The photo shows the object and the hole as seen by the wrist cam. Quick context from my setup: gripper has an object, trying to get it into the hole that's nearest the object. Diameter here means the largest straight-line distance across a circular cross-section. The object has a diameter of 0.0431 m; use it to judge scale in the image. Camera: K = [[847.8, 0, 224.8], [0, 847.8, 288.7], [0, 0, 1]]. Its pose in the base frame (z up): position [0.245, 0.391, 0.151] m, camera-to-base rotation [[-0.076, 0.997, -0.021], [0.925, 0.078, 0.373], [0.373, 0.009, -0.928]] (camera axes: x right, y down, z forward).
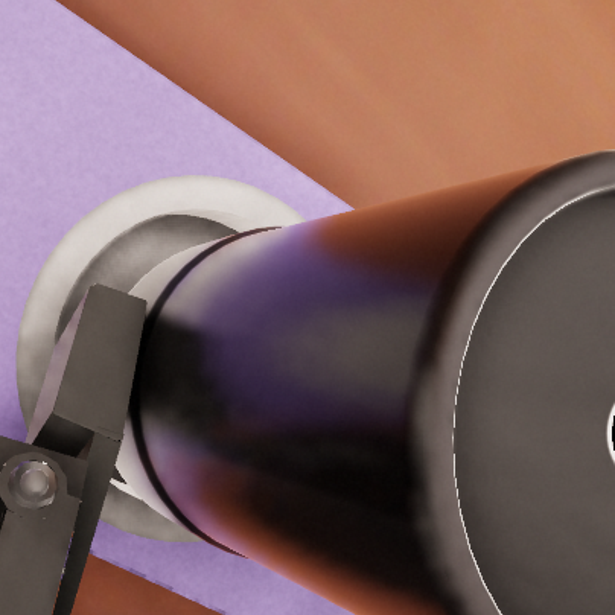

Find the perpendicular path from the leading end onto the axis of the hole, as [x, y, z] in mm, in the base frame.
[-3.2, -3.2, 0.0]
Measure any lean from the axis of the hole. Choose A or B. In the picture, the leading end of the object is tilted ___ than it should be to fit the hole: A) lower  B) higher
A
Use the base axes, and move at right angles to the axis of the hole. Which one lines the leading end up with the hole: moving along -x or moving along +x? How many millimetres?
-x, 3 mm
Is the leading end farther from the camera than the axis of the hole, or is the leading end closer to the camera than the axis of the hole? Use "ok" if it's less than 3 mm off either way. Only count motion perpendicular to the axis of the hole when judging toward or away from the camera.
farther
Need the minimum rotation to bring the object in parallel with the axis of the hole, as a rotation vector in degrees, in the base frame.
[0, 4, 0]
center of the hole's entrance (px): [202, 358]
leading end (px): [236, 385]
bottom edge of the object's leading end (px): [201, 530]
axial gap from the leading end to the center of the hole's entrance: 7 mm
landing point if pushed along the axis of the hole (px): [219, 380]
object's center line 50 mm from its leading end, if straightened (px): [440, 445]
